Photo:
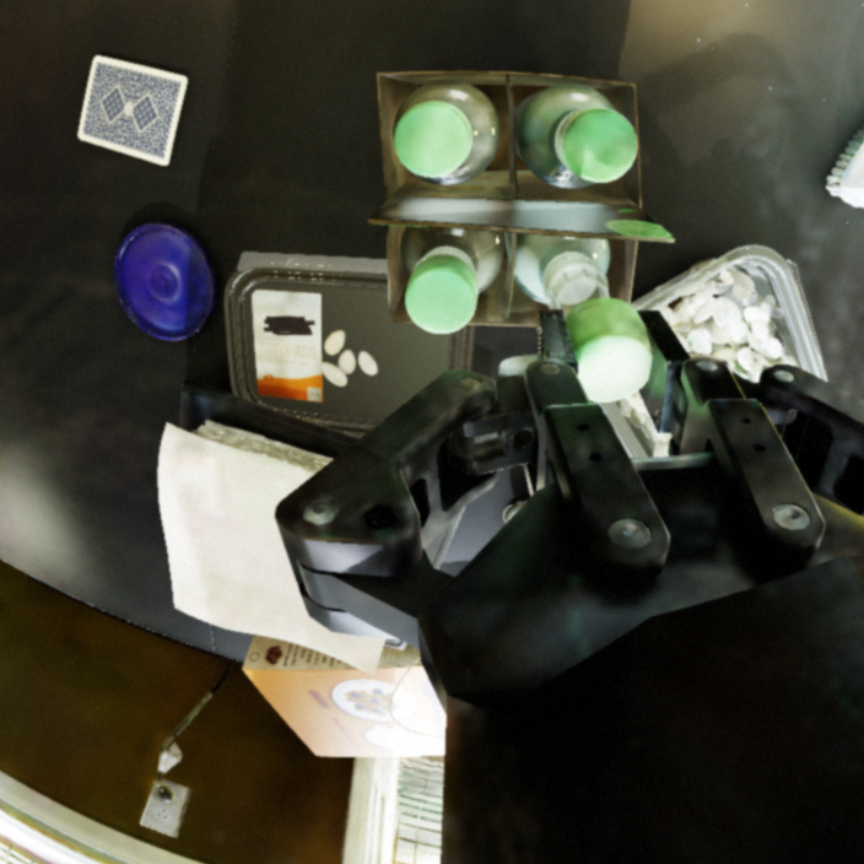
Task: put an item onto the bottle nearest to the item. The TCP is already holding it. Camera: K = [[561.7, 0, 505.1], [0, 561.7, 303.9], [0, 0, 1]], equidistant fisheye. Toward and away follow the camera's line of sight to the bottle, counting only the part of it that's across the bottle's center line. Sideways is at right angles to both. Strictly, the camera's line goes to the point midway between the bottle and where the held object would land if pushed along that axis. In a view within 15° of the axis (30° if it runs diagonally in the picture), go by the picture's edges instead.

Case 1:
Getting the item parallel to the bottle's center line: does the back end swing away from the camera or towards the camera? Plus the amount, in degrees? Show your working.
Leading end at (601, 332)
10 mm back along its center line: (606, 353)
If it were straight, that would be at (607, 345)
The difference has a component of 6.3 px away from the camera
At about 3.14 px/mm, that's 6.3 / 3.14 = 2.0 mm
Its back end leans asin(2.0 / 10) = 12° that way, so its leading end points towards the camera
Answer: 12° towards
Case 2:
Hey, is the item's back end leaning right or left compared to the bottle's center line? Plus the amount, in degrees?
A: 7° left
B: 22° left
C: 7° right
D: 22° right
A
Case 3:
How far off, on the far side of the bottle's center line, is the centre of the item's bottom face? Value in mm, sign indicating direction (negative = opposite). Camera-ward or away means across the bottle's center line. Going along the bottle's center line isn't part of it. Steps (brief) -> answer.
Leading end at (601, 332), bottle at (583, 303)
Gap along the axis ≈ 34.5 mm
Pushed straight on, it lands at (582, 295)
Its miss has a component of 7.7 px towards the camera
Scale that way ≈ 2.62 px/mm
Offset = 7.7 / 2.62 = 2.9 mm
Answer: -2.9
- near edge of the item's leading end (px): (584, 301)
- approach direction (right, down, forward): [-0.04, -0.33, 0.94]
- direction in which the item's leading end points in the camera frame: [-0.02, -0.55, 0.84]
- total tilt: 14°
